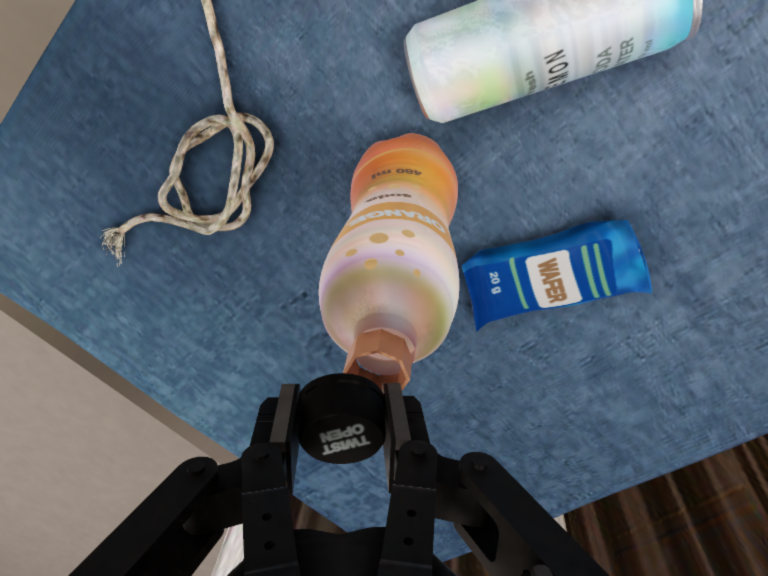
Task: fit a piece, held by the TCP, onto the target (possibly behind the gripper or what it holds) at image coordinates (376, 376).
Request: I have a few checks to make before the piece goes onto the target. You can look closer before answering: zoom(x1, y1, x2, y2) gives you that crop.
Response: zoom(250, 290, 450, 490)
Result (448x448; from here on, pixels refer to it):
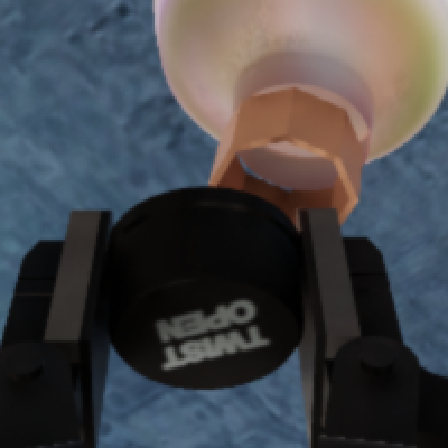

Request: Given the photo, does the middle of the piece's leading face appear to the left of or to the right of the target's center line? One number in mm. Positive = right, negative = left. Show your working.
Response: Leading end at [204, 251], target at [283, 192]
Gap along the axis ≈ 19.1 mm
Pushed straight on, it lands at [222, 176]
Its miss has a component of 62.8 px left
Scale that way ≈ 5.49 px/mm
Offset = 62.8 / 5.49 = 11.4 mm
Final answer: -11.4

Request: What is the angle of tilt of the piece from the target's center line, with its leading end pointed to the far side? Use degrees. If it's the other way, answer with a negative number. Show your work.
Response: If it were straight, the piece would be seen about 46° from end-on
It's seen about 51° from end-on
Its tail end leans 51 - 46 = 5° to the far side, so its leading end points to the near side
Final answer: -5

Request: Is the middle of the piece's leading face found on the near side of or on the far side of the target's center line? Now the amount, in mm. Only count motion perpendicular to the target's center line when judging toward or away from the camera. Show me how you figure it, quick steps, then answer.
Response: Leading end at [204, 251], target at [283, 192]
Gap along the axis ≈ 19.1 mm
Pushed straight on, it lands at [222, 176]
Its miss has a component of 4.1 px to the near side
Scale that way ≈ 4.07 px/mm
Offset = 4.1 / 4.07 = 1.0 mm
Final answer: 1.0 mm to the near side
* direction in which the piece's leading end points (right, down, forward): [-0.06, -0.63, 0.77]
